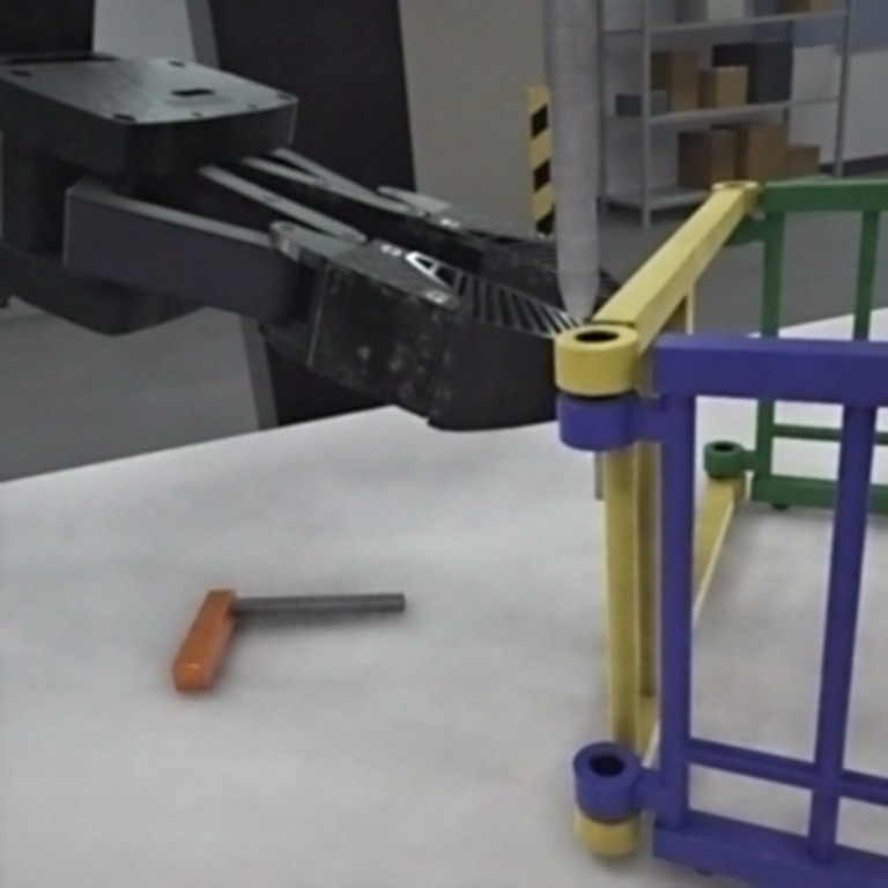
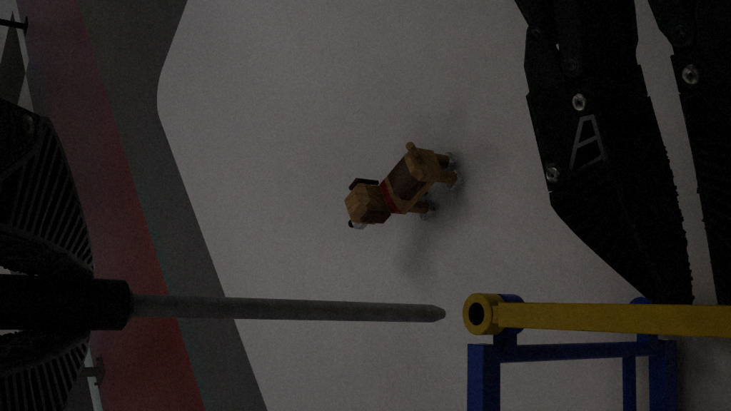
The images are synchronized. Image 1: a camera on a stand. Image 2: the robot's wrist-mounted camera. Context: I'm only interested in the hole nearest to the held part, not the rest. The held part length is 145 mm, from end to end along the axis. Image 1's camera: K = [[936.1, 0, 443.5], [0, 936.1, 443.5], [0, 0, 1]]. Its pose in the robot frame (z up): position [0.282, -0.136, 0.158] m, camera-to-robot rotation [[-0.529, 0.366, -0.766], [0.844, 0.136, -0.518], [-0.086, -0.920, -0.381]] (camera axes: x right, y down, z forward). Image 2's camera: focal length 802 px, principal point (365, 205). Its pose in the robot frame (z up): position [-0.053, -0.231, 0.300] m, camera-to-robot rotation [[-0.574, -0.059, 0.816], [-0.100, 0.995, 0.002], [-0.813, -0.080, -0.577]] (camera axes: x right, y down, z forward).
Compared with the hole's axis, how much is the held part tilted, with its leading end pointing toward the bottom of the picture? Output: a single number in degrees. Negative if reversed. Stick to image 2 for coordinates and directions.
1
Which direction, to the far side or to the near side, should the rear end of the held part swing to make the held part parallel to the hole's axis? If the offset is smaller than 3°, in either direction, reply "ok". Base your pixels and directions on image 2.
ok
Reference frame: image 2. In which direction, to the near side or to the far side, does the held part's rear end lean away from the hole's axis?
Near side
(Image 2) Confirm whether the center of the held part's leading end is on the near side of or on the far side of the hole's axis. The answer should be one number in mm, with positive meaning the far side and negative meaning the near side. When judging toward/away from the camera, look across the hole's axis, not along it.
10
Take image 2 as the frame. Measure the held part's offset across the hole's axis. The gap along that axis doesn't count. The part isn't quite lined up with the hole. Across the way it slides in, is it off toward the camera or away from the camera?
away
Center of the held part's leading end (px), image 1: (580, 316)
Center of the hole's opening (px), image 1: (596, 336)
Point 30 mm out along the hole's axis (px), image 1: (592, 149)
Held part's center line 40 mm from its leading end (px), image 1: (568, 37)
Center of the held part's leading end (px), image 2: (442, 313)
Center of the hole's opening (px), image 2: (476, 313)
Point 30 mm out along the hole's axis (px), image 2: (405, 313)
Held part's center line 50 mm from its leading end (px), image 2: (320, 310)
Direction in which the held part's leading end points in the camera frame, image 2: [0.80, 0.10, 0.60]
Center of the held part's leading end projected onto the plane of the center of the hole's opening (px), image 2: (456, 313)
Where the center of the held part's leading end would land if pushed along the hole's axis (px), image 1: (581, 354)
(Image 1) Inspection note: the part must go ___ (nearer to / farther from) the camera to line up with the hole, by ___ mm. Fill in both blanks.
Farther from, 10 mm
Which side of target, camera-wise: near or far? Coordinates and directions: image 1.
Near.
